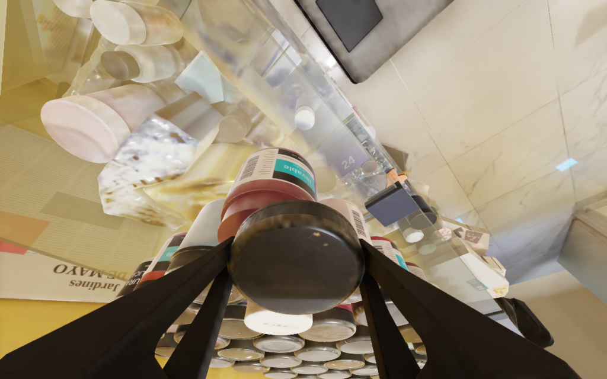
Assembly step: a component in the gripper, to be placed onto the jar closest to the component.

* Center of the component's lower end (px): (297, 253)
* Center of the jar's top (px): (267, 243)
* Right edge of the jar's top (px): (314, 247)
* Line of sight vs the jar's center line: 54 degrees
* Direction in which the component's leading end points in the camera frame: [0.00, -0.44, 0.90]
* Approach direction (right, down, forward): [0.00, -0.61, 0.79]
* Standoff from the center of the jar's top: 12.6 mm
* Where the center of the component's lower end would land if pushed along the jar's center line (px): (297, 235)
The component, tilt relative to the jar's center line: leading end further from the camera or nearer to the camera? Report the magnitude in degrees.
Further, 11 degrees
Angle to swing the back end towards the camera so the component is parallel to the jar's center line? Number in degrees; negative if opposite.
-11
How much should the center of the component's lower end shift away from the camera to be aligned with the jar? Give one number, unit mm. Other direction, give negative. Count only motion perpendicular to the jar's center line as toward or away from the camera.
10.4
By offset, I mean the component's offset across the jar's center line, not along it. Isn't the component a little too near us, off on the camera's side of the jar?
Yes
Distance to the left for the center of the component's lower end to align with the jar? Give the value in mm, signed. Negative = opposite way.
18.3
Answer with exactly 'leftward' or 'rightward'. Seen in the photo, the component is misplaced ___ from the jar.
rightward
